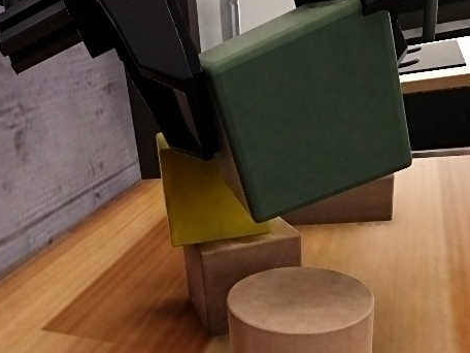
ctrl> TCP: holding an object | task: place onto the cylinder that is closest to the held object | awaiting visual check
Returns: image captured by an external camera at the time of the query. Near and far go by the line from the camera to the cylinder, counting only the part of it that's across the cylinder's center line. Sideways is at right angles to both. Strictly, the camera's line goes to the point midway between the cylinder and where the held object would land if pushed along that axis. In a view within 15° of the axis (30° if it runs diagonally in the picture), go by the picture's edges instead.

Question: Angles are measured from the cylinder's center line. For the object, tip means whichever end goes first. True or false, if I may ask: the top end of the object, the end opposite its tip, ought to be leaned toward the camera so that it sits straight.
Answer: False
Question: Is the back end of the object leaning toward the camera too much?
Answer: Yes
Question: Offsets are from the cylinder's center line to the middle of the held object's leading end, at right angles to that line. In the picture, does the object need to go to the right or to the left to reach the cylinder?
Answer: It needs to go to the left.
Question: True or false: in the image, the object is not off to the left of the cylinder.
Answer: True
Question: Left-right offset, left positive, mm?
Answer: -2 mm
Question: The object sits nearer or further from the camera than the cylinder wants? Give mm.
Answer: Further, 4 mm.
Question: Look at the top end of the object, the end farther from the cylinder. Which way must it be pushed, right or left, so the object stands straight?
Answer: Right
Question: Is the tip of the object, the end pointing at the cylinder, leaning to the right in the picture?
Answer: Yes
